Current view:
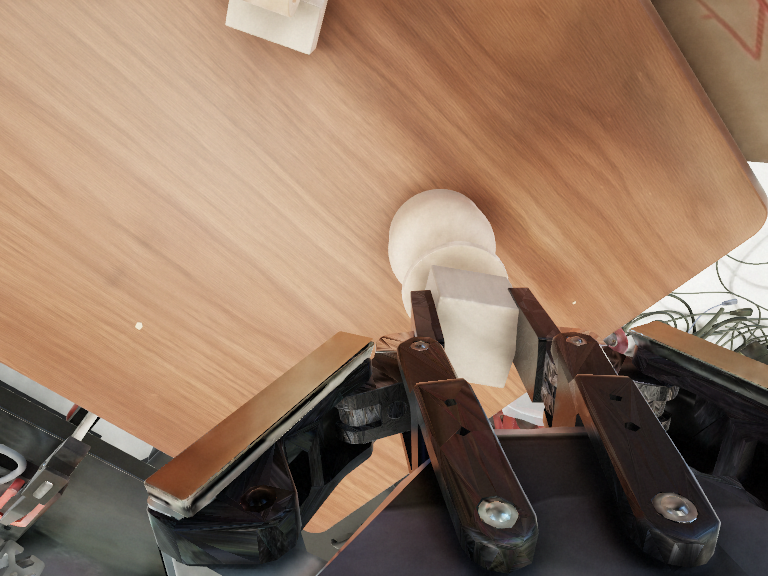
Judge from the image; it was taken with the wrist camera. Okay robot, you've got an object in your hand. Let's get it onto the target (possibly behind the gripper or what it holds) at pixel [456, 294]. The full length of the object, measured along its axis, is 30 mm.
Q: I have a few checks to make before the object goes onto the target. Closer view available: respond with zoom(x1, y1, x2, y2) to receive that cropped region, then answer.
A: zoom(330, 210, 530, 410)
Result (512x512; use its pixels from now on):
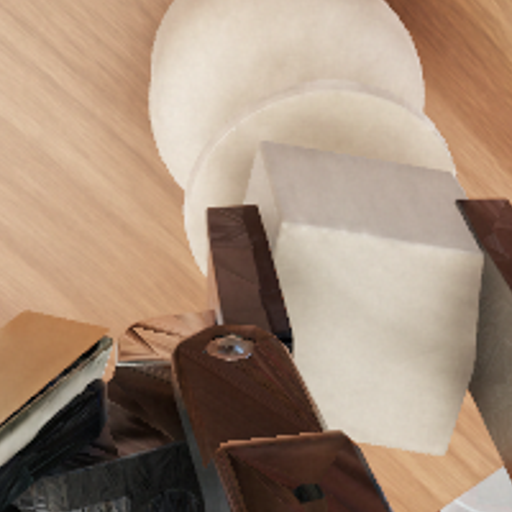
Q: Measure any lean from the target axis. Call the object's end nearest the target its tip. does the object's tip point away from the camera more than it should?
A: yes
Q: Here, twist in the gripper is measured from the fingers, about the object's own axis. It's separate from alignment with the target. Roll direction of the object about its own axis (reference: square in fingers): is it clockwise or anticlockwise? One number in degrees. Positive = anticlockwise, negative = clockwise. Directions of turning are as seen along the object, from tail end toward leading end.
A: -13
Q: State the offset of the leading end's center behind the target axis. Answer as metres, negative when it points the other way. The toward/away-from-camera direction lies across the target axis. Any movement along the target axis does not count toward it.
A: +0.0020
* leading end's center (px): x=332, y=244
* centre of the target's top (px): x=323, y=215
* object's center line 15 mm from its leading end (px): x=347, y=290
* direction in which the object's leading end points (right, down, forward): [0.01, -0.37, 0.93]
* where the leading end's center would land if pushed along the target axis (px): x=326, y=226
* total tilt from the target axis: 8°
